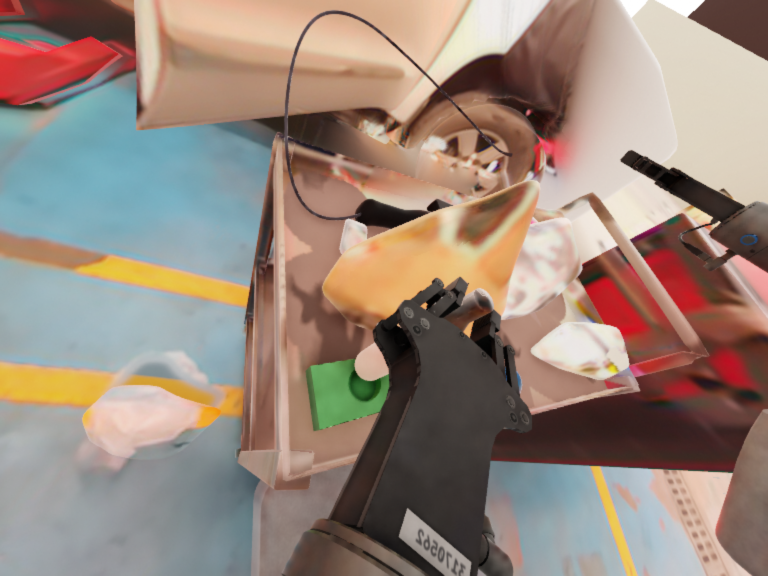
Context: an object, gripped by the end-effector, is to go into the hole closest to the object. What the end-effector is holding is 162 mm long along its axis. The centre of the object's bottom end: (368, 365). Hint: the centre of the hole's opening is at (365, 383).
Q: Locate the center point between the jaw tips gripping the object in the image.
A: (472, 298)
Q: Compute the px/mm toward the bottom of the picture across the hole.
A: 1.0
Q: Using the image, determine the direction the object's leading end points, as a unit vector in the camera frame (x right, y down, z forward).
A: [-0.52, 0.47, 0.71]
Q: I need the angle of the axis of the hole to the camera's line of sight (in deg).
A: 26
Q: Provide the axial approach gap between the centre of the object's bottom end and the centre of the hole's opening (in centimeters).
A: 0.1
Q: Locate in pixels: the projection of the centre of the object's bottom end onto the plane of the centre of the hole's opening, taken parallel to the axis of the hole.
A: (367, 366)
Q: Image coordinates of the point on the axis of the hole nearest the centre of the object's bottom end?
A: (365, 382)
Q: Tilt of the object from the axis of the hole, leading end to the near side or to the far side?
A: near side
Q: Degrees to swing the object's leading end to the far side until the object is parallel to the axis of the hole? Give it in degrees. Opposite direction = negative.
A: 5
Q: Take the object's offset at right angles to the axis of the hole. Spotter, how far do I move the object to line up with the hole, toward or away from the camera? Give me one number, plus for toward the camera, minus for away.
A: +11 mm
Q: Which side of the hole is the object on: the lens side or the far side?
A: the far side
